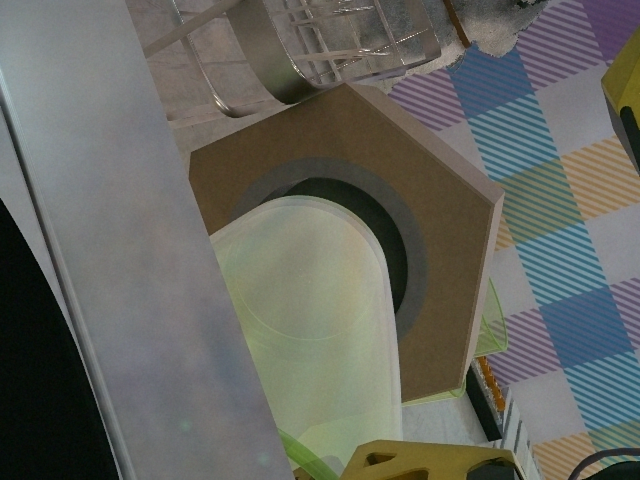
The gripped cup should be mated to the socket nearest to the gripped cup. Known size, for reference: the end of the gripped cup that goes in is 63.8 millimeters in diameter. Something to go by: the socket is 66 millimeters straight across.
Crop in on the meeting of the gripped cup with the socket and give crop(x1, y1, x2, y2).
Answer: crop(130, 60, 460, 390)
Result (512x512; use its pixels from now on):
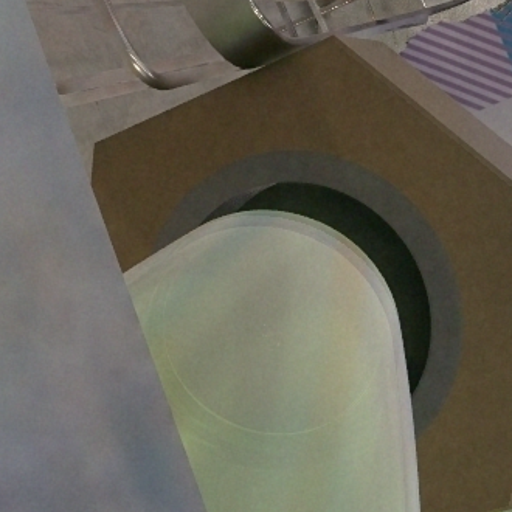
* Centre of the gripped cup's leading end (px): (271, 332)
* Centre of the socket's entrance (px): (295, 319)
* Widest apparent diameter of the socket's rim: 275 px
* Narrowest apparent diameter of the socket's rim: 253 px
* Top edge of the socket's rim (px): (295, 182)
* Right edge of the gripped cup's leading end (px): (401, 333)
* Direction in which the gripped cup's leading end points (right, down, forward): [0.17, -0.34, 0.92]
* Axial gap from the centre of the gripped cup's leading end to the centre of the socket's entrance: 16.5 mm
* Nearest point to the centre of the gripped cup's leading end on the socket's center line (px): (271, 334)
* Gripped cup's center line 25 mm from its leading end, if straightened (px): (229, 358)
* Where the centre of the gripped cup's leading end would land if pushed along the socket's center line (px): (295, 317)
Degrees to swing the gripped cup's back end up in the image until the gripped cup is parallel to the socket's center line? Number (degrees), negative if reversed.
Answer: 10
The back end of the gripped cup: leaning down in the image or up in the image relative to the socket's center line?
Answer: Down
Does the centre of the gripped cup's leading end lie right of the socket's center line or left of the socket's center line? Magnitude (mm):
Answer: 0.0 mm
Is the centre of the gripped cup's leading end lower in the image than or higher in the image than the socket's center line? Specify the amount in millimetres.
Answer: 0.5 mm higher
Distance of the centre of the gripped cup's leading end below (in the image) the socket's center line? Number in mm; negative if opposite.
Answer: -0.5
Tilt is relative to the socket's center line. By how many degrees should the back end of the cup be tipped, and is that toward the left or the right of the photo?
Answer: 9°, toward the left.
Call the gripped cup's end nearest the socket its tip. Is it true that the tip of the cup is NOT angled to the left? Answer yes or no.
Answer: no
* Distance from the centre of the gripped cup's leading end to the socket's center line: 0.5 mm
